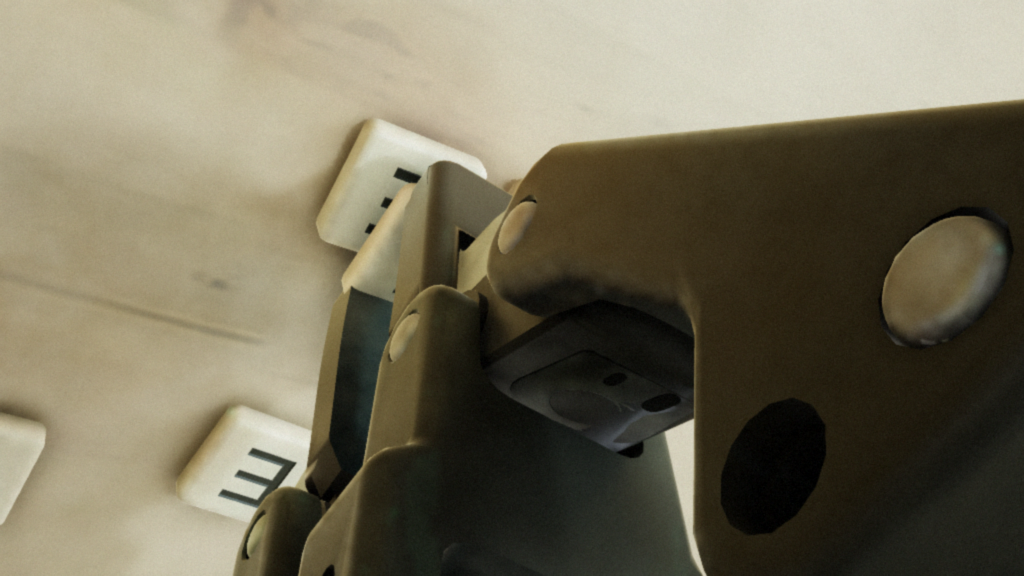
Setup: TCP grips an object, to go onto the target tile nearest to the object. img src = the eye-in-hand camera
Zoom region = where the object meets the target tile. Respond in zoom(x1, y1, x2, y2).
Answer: zoom(170, 10, 550, 390)
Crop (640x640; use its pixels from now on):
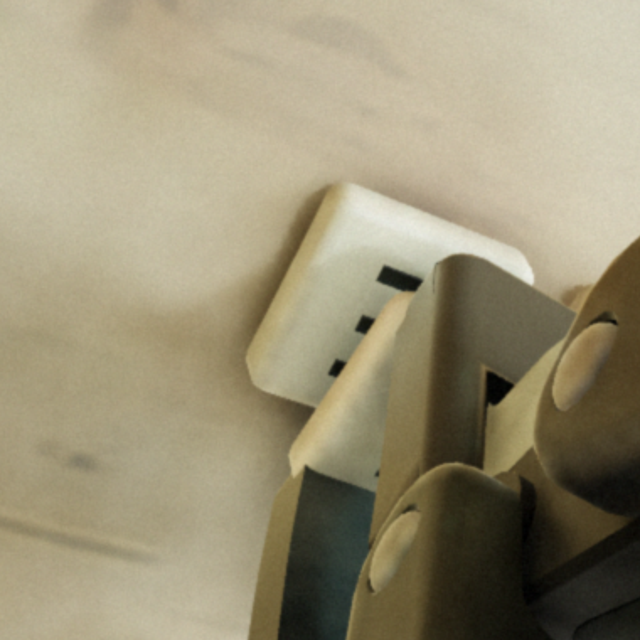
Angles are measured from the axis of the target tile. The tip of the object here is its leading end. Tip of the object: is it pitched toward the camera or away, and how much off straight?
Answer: Toward, 6°
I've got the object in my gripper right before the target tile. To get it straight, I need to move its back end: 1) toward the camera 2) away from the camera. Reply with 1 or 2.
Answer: 1
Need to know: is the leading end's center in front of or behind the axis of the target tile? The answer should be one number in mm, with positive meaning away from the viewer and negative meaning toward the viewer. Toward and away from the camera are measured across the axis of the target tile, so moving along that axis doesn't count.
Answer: +4
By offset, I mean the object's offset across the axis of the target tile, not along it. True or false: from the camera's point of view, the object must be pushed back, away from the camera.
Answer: False
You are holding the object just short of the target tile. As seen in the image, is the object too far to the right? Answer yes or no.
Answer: Yes
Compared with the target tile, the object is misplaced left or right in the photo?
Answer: Right
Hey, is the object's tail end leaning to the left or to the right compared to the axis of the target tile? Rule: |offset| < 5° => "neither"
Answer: neither
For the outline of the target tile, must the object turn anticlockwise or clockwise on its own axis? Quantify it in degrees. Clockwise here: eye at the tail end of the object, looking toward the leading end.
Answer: 3° anticlockwise
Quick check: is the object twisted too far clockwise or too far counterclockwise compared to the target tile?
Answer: clockwise
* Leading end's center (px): x=438, y=410
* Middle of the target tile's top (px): x=395, y=332
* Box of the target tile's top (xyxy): [244, 195, 544, 454]
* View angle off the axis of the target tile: 31°
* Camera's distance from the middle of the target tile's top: 14.8 cm
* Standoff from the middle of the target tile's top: 7 mm
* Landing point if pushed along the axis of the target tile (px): x=419, y=365
